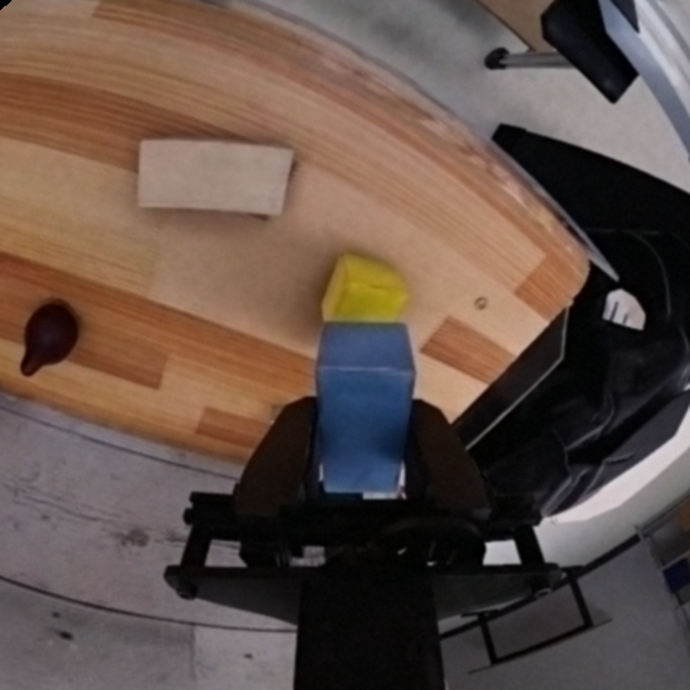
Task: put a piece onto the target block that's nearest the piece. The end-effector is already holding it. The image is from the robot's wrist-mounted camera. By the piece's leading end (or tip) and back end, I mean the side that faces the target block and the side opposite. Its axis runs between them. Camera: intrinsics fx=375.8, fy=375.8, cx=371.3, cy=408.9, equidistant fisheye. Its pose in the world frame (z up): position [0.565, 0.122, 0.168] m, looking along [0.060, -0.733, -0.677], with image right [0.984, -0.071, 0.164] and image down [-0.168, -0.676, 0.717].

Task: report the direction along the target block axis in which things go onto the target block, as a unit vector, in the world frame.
[0.00, 0.00, -1.00]
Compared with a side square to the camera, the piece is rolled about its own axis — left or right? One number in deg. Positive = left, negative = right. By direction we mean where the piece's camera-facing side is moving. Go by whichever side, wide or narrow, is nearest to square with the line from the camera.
-2
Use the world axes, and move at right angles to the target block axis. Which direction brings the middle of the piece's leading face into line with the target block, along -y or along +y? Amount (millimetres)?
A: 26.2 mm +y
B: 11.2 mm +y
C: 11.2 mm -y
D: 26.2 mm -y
B
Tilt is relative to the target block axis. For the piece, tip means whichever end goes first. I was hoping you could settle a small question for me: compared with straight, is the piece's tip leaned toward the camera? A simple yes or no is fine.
No
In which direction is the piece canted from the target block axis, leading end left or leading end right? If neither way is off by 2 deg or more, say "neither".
Right
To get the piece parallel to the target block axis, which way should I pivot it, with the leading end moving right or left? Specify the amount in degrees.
Left, 7 deg
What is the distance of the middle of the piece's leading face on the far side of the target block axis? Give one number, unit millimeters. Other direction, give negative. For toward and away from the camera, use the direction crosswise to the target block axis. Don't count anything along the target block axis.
+10.2
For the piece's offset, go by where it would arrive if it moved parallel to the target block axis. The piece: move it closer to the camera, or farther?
Closer
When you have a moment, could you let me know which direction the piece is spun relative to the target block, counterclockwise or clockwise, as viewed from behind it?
Counterclockwise
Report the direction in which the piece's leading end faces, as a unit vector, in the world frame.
[0.13, -0.08, -0.99]
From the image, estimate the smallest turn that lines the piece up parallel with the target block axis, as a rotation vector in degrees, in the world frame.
[4, 8, 0]
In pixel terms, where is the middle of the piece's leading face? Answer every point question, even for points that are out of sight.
(362, 388)
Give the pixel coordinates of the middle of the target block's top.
(367, 316)
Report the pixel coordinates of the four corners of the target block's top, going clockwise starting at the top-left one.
(348, 277), (411, 295), (384, 350), (324, 336)
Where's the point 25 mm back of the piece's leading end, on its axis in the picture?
(362, 435)
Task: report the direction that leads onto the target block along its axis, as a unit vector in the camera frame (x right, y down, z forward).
[-0.16, -0.72, 0.68]
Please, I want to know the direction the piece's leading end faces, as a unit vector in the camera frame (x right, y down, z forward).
[-0.03, -0.68, 0.73]
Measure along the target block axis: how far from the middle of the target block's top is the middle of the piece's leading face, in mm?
32.7 mm
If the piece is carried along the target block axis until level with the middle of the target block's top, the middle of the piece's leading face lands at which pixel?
(351, 339)
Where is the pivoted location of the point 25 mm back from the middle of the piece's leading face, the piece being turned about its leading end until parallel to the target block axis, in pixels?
(373, 437)
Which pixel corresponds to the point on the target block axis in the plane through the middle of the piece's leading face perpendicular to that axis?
(381, 363)
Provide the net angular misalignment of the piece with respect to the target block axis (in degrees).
9 deg
